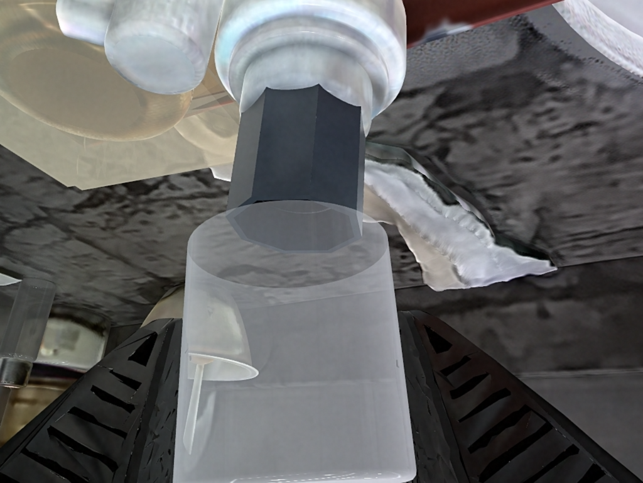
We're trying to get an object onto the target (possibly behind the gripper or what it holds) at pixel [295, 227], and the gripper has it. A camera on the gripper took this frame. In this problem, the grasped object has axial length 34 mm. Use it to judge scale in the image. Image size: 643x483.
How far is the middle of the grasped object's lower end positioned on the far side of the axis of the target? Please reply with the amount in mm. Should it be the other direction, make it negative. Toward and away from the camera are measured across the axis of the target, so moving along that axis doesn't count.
-12.7
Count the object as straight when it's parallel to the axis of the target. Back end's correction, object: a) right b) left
b
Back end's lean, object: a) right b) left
a
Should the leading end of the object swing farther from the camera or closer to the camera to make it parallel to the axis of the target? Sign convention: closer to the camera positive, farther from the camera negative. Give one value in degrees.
2.7
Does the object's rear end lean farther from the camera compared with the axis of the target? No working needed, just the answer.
No
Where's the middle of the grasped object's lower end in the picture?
[289, 251]
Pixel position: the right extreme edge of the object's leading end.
[386, 250]
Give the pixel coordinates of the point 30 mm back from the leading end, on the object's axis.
[295, 453]
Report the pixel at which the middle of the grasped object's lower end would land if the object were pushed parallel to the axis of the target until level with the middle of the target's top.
[294, 194]
